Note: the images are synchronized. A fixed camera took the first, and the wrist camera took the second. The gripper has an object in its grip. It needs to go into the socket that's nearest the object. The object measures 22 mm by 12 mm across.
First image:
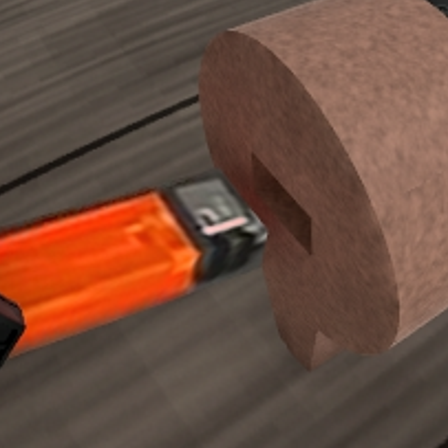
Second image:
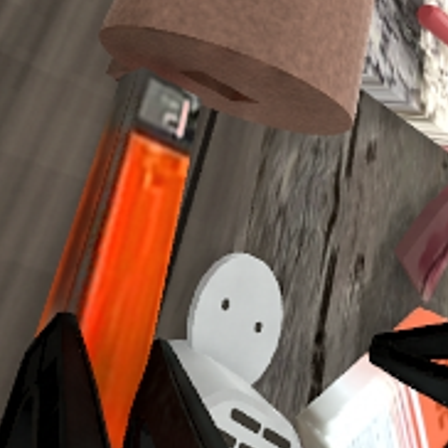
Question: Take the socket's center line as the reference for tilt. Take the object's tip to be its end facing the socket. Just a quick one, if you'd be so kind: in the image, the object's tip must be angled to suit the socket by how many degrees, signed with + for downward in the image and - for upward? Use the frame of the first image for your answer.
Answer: -9°
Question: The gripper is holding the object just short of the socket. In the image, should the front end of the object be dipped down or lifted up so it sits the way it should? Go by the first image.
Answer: up
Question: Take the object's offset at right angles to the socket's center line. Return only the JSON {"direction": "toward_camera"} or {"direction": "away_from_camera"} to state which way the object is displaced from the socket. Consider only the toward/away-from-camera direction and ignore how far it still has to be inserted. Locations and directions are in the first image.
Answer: {"direction": "away_from_camera"}
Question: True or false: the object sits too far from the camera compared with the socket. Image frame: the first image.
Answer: True
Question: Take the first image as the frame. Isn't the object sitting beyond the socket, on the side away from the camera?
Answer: Yes
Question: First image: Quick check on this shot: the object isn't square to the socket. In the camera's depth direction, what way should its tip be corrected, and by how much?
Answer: Toward the camera, 10°
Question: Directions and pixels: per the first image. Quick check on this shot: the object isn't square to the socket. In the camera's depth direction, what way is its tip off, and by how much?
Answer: Away from the camera, 10°
